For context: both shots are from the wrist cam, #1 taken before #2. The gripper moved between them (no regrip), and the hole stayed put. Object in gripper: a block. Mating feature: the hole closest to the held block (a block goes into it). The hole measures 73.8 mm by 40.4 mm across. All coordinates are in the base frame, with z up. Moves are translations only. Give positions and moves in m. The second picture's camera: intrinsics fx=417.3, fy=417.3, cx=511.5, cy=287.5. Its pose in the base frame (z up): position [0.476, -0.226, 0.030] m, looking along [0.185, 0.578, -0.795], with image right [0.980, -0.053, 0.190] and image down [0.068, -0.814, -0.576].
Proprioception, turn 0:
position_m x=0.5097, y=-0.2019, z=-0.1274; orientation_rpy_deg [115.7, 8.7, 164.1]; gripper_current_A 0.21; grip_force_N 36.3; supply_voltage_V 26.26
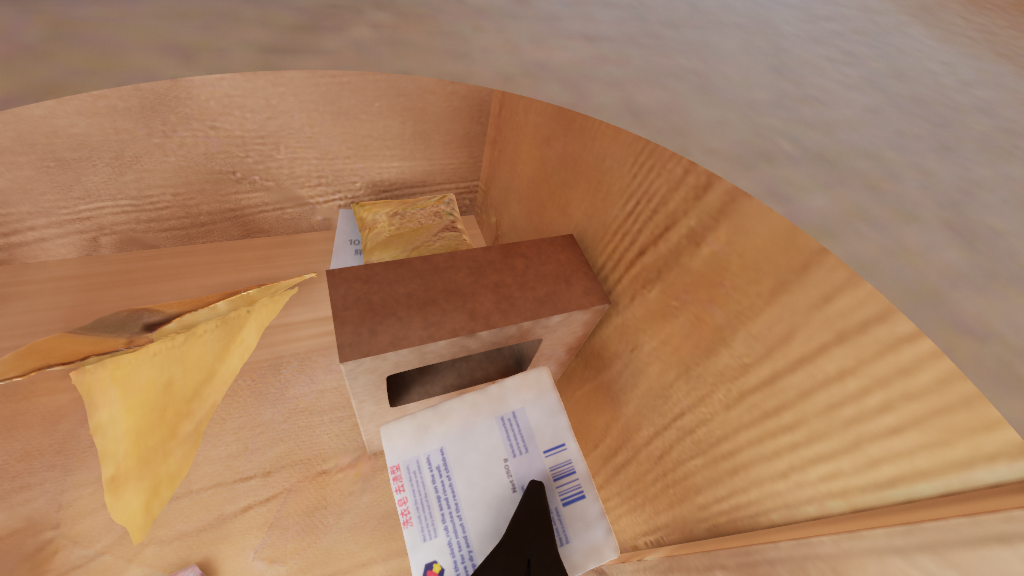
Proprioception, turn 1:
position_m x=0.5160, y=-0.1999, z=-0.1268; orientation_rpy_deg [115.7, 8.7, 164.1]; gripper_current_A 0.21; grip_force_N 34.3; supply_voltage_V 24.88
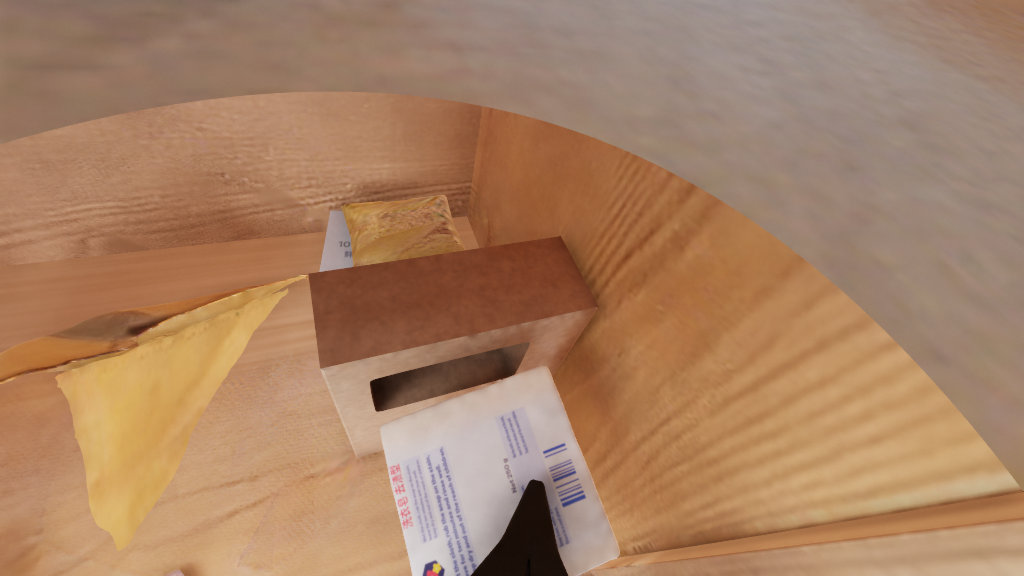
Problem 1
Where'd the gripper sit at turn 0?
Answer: x=0.5097, y=-0.2019, z=-0.1274
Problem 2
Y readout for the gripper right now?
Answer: -0.1999 m
